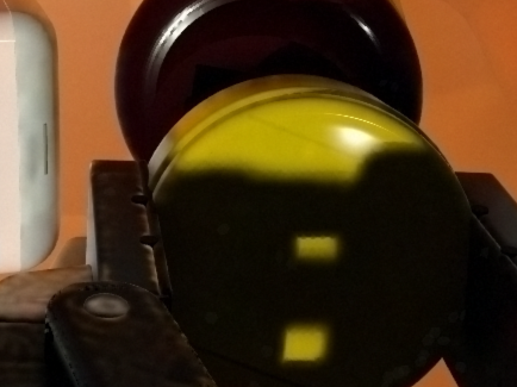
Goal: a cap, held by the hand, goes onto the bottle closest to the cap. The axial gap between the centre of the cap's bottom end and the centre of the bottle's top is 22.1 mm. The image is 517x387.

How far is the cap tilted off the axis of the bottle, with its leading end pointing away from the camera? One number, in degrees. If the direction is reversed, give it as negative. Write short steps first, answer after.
Leading end at [289, 226]
10 mm back along its center line: [303, 252]
If it were straight, that would be at [287, 258]
The difference has a component of 7.2 px nearer to the camera
At about 7.68 px/mm, that's 7.2 / 7.68 = 0.9 mm
Its tail end leans asin(0.9 / 10) = 5° that way, so its leading end points further from the camera
So: 5
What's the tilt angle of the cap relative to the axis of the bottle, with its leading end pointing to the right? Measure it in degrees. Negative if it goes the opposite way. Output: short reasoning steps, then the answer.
Leading end at [289, 226]
10 mm back along its center line: [303, 252]
If it were straight, that would be at [287, 258]
The difference has a component of 15.2 px to the right
At about 8.45 px/mm, that's 15.2 / 8.45 = 1.8 mm
Its tail end leans asin(1.8 / 10) = 10° that way, so its leading end points to the left
So: -10
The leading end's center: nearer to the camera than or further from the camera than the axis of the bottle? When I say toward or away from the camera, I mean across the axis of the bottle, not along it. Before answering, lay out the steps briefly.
Leading end at [289, 226], bottle at [258, 144]
Gap along the axis ≈ 22.1 mm
Pushed straight on, it lands at [292, 167]
Its miss has a component of 19.2 px further from the camera
Scale that way ≈ 6.54 px/mm
Offset = 19.2 / 6.54 = 2.9 mm
So: further
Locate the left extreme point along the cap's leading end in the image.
[134, 215]
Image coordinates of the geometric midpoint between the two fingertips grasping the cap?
[282, 234]
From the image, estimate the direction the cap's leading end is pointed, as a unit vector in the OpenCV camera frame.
[0.02, -0.14, 0.99]
